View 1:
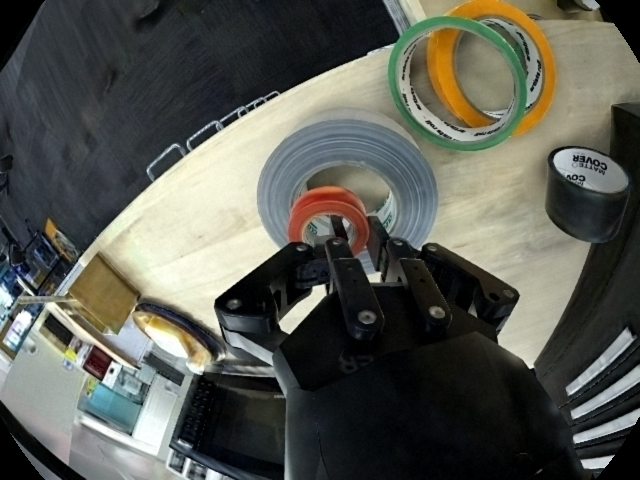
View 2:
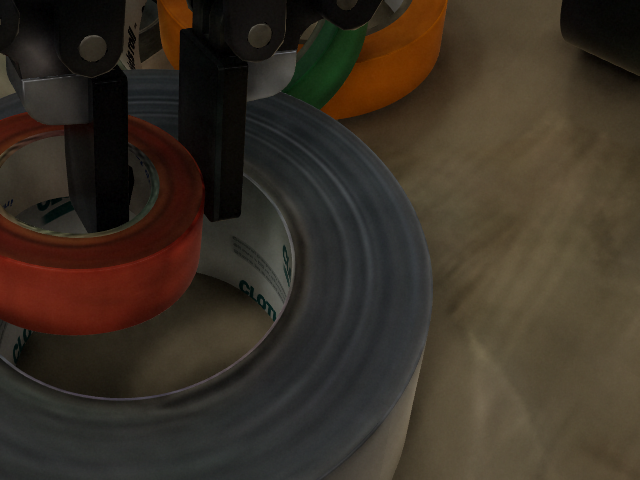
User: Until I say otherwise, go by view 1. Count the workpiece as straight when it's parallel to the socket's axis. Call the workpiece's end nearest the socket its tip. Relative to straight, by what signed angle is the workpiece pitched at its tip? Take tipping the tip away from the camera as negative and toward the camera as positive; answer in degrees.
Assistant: -3°

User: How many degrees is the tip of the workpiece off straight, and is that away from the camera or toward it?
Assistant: 3°, away from the camera

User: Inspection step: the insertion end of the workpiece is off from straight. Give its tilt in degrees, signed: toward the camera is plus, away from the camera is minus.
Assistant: -3°

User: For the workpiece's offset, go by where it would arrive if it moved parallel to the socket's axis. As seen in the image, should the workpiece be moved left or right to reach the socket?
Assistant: Right

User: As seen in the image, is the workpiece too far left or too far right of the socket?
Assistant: Too far left

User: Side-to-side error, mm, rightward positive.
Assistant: -11.8 mm

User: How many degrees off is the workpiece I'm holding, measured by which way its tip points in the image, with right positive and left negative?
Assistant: -9°

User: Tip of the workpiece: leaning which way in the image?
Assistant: Left
